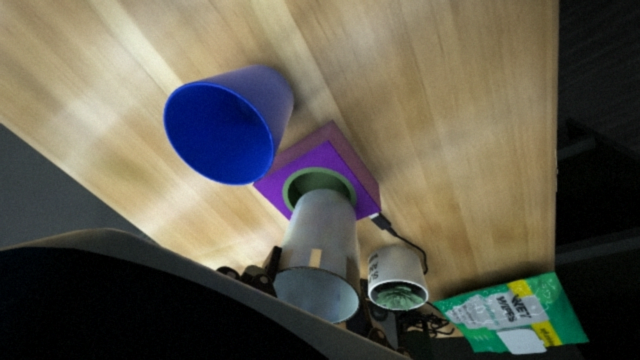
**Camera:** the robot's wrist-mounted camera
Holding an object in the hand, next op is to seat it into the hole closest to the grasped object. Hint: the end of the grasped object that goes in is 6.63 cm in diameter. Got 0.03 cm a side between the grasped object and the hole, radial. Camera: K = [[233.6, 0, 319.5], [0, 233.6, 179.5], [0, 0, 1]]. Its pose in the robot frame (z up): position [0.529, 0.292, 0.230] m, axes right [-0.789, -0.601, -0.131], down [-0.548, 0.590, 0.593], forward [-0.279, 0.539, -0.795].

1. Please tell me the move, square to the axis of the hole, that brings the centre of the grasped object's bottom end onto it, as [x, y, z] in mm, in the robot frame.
[16.0, -8.6, 0.0]
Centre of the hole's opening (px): (318, 198)
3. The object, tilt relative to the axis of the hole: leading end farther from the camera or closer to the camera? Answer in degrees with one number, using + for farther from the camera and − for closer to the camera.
5
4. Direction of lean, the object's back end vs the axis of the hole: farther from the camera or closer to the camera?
Closer
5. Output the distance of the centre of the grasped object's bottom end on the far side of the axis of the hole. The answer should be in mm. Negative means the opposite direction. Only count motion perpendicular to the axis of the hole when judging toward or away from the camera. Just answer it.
15.4
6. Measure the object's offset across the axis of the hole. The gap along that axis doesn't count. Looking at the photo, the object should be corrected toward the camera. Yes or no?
Yes
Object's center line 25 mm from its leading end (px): (322, 228)
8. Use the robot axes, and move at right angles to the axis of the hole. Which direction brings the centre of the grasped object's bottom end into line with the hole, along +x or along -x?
+x
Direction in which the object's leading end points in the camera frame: [0.12, -0.52, 0.85]
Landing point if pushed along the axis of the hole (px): (325, 210)
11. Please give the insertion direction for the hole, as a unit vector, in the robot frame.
[0.00, 0.00, -1.00]
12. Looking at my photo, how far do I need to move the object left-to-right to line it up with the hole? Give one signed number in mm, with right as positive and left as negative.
-9.5 mm
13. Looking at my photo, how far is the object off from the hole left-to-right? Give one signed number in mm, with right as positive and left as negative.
+9.5 mm
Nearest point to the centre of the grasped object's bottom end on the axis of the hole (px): (318, 200)
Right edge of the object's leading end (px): (354, 217)
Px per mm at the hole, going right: 1.0
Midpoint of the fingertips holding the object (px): (314, 269)
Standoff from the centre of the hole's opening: 3.3 mm
